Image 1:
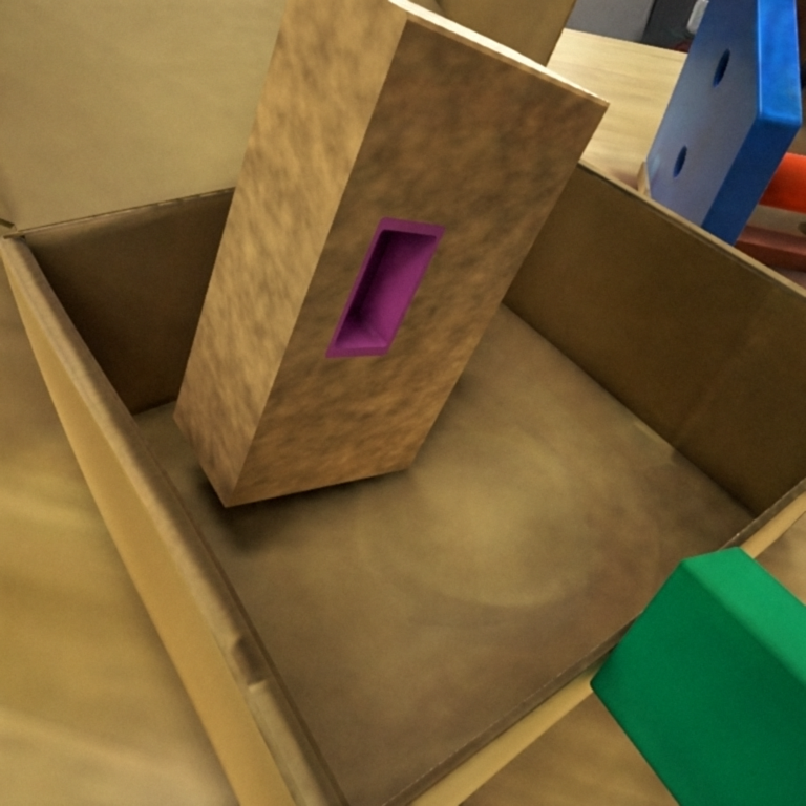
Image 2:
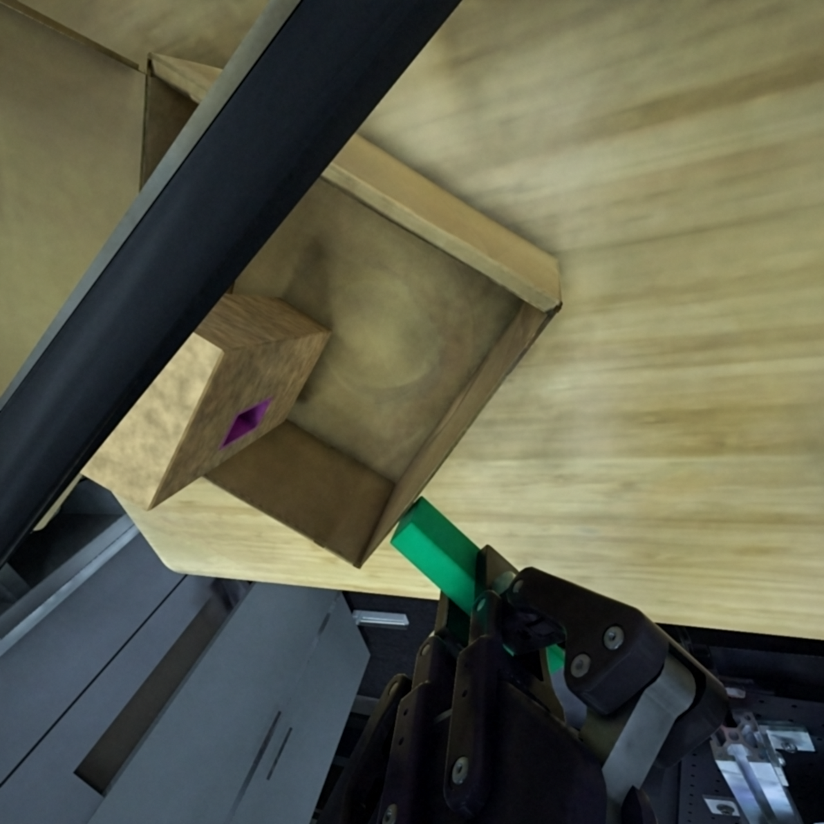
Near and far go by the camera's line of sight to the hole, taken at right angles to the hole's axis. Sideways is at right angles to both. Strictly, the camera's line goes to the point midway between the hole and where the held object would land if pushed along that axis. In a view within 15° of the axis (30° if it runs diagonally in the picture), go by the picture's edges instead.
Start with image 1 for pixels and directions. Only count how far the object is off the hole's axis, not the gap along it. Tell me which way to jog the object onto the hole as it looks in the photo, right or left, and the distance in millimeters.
Right, 4.8 millimeters

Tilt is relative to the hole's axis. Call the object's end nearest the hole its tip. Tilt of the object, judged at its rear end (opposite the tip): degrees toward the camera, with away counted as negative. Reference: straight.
11.0°
